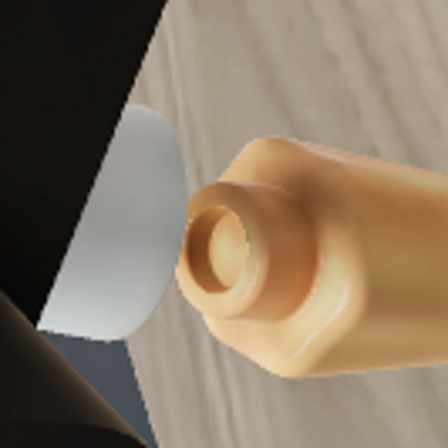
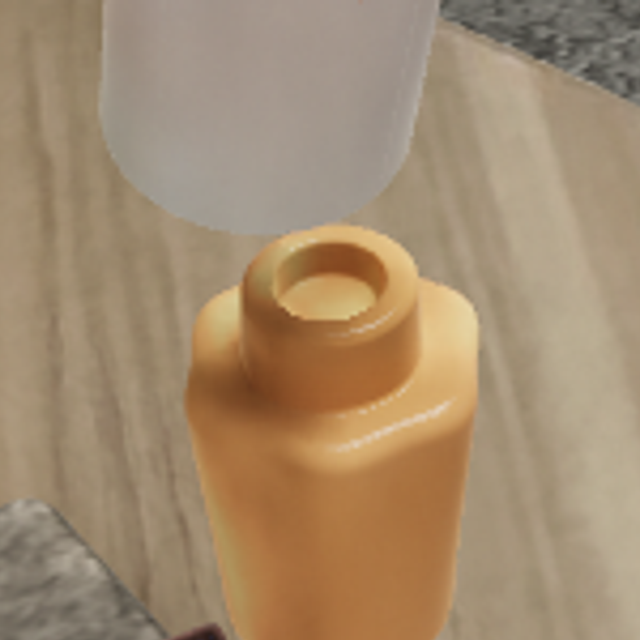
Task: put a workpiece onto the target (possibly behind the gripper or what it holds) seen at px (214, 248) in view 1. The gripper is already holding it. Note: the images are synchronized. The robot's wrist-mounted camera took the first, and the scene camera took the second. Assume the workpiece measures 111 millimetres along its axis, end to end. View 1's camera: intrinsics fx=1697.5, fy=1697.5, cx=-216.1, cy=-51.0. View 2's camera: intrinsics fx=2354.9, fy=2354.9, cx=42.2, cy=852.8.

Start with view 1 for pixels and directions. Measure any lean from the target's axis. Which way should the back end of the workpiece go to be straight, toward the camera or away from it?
Toward the camera, by 10°.

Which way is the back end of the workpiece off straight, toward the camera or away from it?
Away from the camera, by 10°.

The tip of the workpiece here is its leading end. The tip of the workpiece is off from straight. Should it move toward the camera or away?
away

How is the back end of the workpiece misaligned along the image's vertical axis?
Tilted up

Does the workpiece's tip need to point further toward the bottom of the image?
No

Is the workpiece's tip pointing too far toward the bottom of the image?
Yes

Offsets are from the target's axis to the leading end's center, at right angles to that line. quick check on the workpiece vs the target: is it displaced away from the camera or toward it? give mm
toward the camera, 4 mm

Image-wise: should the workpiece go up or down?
Down
